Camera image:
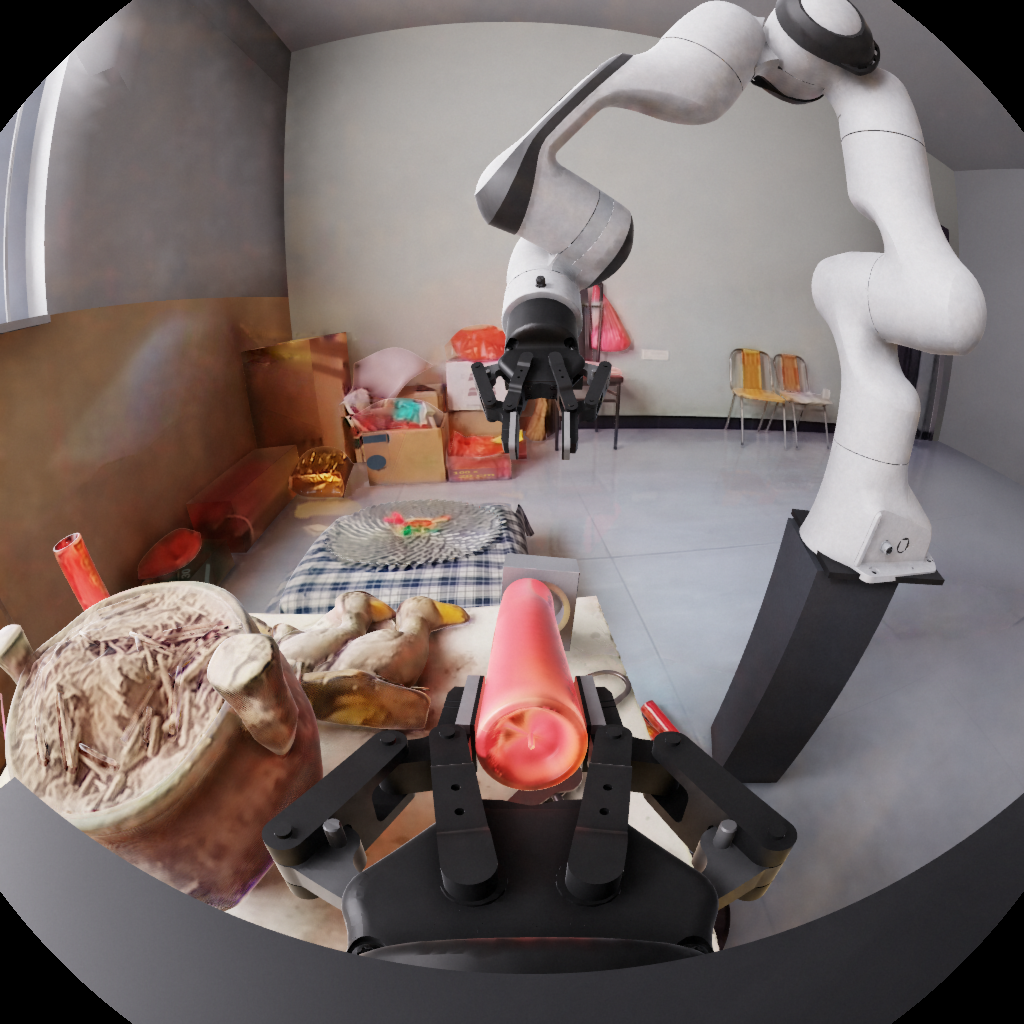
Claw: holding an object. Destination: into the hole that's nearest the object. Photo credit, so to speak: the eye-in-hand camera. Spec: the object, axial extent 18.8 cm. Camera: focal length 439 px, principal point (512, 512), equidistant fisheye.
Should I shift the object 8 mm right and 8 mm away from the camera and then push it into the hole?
No. Tilt the object's tail end 3° left and 6° away from the camera, pivoting on its leading end. Then make that move, and push it straight in.
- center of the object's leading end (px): (527, 602)
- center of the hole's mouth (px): (537, 610)
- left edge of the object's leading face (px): (502, 600)
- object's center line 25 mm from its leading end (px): (528, 611)
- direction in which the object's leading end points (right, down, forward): [0.02, -0.05, 1.00]
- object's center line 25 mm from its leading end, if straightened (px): (526, 615)
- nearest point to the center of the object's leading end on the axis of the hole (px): (537, 612)
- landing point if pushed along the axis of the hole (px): (527, 600)
